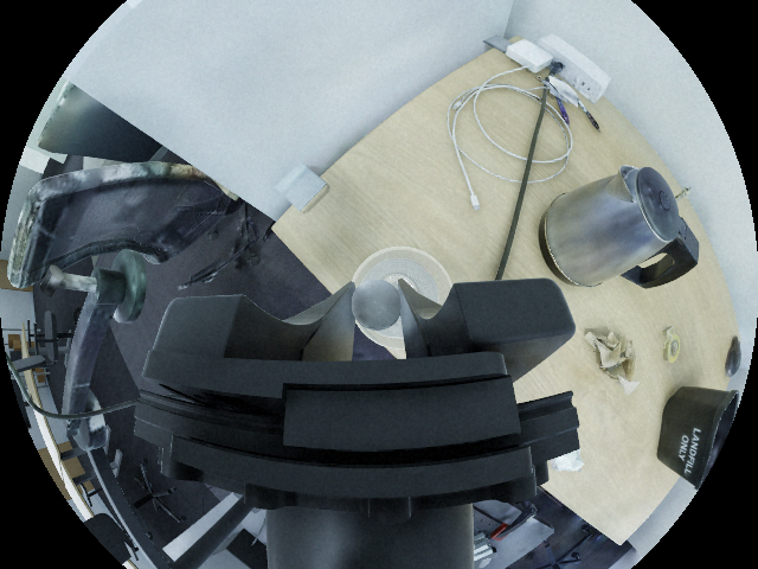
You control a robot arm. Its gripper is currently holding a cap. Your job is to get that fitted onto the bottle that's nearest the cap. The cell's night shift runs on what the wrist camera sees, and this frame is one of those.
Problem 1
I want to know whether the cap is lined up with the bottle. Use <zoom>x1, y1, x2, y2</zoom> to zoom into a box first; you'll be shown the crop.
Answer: <zoom>330, 220, 450, 340</zoom>
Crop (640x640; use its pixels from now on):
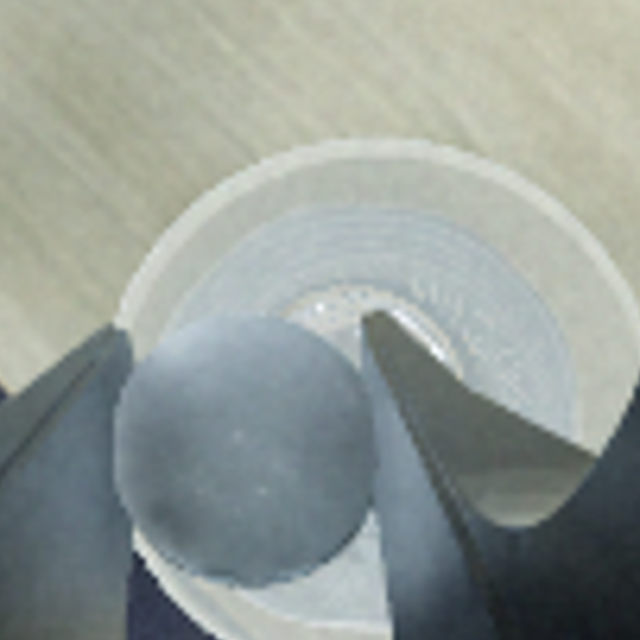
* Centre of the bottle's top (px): (351, 397)
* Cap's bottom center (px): (249, 452)
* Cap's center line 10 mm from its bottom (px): (244, 446)
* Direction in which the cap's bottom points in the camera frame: [0.05, 0.14, 0.99]
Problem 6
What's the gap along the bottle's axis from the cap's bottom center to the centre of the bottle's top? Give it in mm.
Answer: Unclear when looking along the axis: probably 3 to 19 mm. A side view would help.
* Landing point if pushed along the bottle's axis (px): (258, 453)
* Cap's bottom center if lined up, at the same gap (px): (347, 393)
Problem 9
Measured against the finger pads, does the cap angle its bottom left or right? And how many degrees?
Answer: 0°
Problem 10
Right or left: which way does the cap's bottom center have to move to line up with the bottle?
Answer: Right
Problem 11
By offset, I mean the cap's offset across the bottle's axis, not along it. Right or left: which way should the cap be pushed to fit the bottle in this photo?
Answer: It should be pushed to the right.
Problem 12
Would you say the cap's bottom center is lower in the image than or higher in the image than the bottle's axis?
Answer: Lower
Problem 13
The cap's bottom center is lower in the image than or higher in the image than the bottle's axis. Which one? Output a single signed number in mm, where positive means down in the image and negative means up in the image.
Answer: 6.2
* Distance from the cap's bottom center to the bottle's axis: 12.1 mm
